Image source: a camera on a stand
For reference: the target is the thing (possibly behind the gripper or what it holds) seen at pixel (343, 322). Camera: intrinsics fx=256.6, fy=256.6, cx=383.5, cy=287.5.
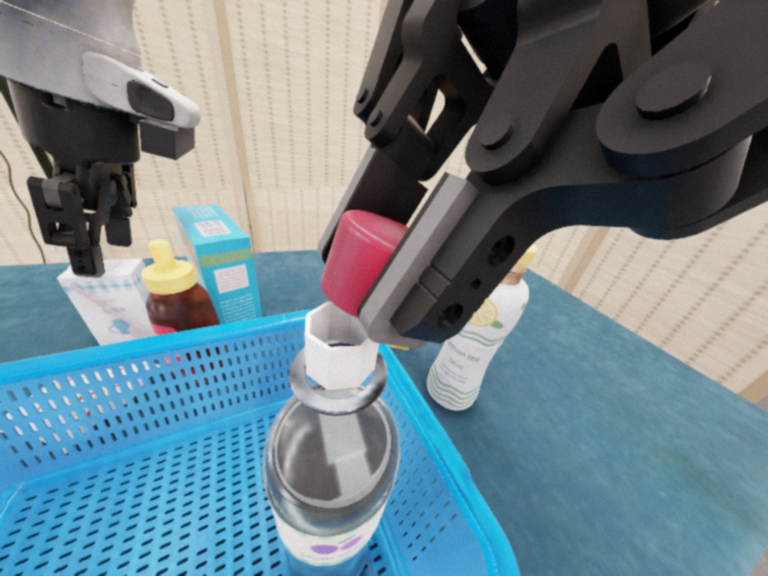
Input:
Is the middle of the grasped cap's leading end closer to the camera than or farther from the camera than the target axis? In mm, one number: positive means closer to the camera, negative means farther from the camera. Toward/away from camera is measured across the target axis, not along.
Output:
-2.9
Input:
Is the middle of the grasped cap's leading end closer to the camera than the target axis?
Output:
no
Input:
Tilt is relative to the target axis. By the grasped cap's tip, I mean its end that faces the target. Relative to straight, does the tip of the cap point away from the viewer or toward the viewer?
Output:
toward
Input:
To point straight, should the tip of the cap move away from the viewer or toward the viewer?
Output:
away
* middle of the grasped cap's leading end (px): (368, 293)
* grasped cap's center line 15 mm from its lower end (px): (387, 249)
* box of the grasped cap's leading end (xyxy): [320, 268, 413, 325]
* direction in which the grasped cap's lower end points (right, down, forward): [-0.37, 0.83, 0.42]
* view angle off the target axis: 49°
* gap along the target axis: 9.9 mm
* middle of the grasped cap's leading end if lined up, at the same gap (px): (344, 297)
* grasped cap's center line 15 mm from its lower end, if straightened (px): (374, 248)
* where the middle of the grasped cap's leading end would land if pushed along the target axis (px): (365, 318)
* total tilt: 15°
